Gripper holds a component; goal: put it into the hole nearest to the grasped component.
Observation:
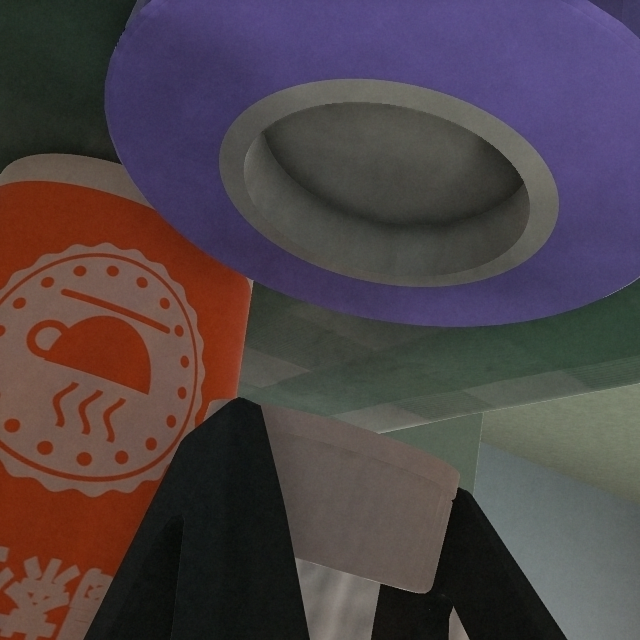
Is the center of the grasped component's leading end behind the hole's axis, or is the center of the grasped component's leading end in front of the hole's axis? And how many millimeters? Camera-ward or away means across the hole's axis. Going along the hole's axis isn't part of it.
20.8 mm behind

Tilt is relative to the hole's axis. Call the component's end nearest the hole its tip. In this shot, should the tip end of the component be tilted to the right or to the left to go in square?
It should be tilted to the left.

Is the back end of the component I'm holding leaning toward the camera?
No.

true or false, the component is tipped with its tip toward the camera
true
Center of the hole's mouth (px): (381,205)
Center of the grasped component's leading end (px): (332,442)
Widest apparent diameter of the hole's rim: 289 px
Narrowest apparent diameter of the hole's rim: 167 px
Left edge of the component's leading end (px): (210,407)
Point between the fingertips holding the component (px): (335,461)
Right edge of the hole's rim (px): (522,233)
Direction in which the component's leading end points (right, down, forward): [0.27, -0.91, 0.31]
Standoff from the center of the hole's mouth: 28.7 mm
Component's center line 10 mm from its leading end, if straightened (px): (317,510)
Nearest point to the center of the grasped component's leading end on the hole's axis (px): (339,402)
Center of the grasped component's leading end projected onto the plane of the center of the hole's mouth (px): (367,275)
